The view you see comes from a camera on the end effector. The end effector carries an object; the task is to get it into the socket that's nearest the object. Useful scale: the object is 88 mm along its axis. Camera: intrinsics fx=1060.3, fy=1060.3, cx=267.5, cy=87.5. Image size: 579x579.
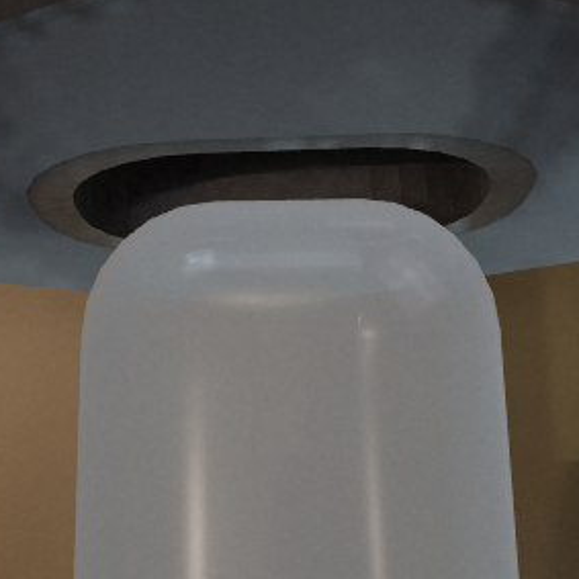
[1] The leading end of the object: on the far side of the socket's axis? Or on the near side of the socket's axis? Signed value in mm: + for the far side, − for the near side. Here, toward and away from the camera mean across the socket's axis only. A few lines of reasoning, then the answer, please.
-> Leading end at (286, 204), socket at (282, 203)
Gap along the axis ≈ 0.7 mm
Pushed straight in, it lands at (286, 196)
Its miss has a component of 6.7 px to the near side
Scale that way ≈ 3.43 px/mm
Offset = 6.7 / 3.43 = 2.0 mm
Final answer: -2.0

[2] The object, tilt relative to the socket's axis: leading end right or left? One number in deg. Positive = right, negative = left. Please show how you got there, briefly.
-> Leading end at (286, 204)
20 mm back along its center line: (292, 449)
If it were straight, that would be at (297, 448)
The difference has a component of 4.8 px left
At about 12.5 px/mm, that's 4.8 / 12.5 = 0.4 mm
Its tail end leans asin(0.4 / 20) = 1° that way, so its leading end points right
Final answer: 1

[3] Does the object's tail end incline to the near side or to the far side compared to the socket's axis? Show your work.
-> If it were straight, the object would be seen about 73° from end-on
It's seen about 81° from end-on
Its tail end leans 81 - 73 = 8° to the far side, so its leading end points to the near side
Final answer: far side
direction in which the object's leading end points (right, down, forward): [-0.02, -0.96, 0.27]
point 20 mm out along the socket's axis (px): (291, 441)
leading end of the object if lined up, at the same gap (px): (282, 211)
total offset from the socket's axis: 2.0 mm
